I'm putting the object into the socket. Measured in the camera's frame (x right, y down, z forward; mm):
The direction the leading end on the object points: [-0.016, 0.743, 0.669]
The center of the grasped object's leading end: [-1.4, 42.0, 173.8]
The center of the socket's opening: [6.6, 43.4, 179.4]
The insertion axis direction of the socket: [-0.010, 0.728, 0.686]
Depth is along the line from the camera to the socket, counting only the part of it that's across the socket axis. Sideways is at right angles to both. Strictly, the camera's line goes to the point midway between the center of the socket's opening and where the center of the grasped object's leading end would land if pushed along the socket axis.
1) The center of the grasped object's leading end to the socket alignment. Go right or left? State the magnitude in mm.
7.8 mm right

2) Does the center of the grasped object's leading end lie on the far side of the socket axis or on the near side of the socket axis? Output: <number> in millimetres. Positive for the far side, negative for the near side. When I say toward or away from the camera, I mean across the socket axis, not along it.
-3.5

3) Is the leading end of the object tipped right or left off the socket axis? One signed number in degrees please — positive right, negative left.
0

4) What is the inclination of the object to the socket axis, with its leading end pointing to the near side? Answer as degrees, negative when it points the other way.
1
